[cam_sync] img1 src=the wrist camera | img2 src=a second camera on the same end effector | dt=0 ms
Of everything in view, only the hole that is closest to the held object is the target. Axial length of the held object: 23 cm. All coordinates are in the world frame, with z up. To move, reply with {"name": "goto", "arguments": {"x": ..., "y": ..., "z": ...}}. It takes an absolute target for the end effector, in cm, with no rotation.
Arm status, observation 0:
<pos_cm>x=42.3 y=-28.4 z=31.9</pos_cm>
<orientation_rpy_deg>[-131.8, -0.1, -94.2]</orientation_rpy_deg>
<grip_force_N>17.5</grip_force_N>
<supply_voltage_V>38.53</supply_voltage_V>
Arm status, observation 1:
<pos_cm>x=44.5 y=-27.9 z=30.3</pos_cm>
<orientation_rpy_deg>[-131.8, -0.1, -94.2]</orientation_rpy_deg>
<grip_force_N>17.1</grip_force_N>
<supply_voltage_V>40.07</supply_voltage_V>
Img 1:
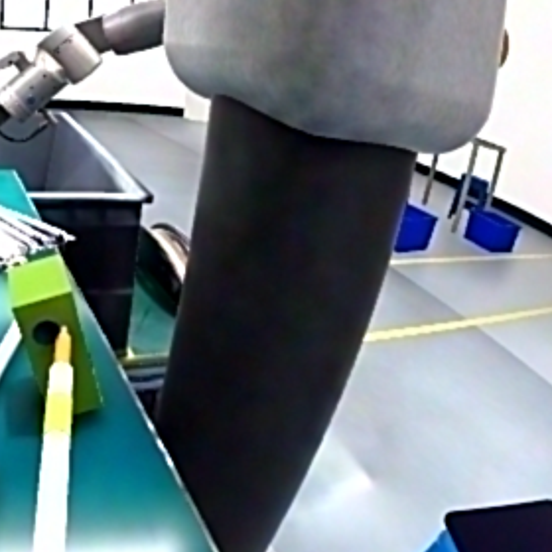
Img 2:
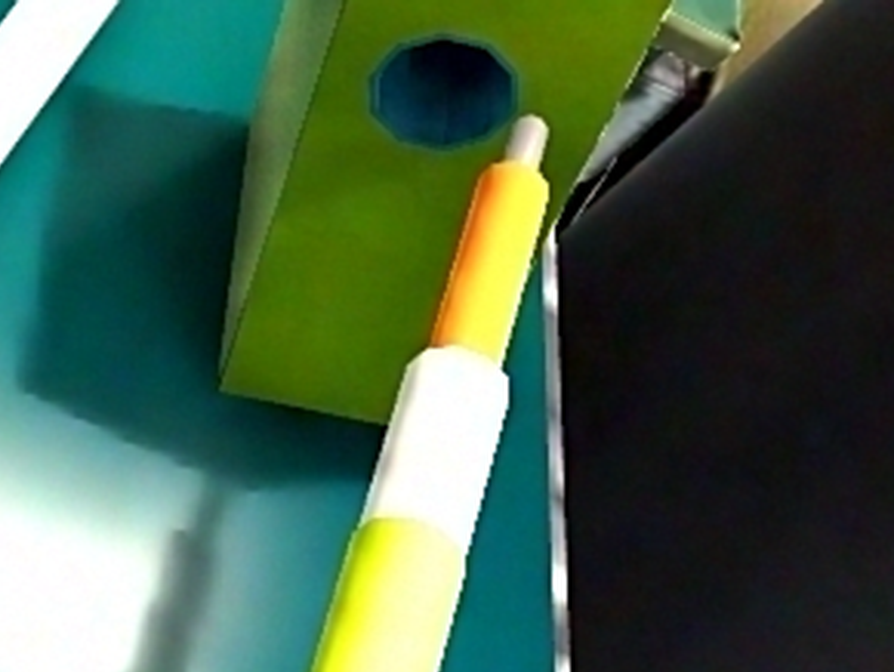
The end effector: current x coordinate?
44.5
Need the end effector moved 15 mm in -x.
{"name": "goto", "arguments": {"x": 43.0, "y": -27.9, "z": 30.3}}
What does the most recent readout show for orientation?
[-131.8, -0.1, -94.2]
